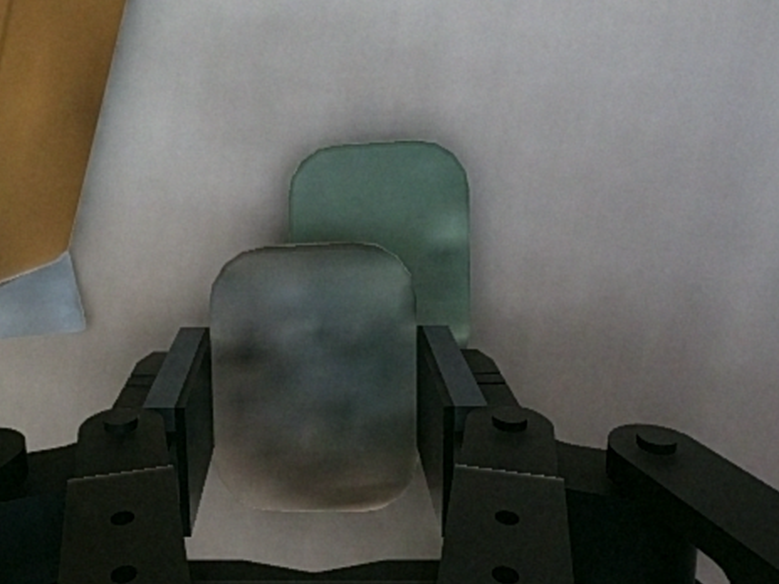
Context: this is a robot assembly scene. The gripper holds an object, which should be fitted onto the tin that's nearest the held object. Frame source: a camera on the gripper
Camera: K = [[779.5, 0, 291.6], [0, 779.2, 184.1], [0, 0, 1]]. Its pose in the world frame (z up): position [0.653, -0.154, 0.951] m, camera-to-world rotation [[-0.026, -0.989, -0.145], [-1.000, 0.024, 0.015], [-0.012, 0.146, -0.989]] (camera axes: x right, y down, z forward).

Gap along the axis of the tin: 20.6 mm
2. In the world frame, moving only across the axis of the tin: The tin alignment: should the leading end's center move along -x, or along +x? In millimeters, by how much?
16.5 mm +x
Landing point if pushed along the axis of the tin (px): (311, 339)
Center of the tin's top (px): (381, 264)
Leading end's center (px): (313, 375)
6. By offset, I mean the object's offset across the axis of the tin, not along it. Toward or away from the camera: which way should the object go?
Toward the camera
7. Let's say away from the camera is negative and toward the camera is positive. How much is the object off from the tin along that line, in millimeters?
-13.7 mm
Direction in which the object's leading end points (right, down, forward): [0.03, -0.14, 0.99]
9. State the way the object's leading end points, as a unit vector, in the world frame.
[0.00, -0.02, -1.00]
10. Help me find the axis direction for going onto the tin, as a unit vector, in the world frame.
[0.00, 0.00, -1.00]
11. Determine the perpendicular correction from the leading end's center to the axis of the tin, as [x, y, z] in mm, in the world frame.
[16.5, -15.3, 0.0]
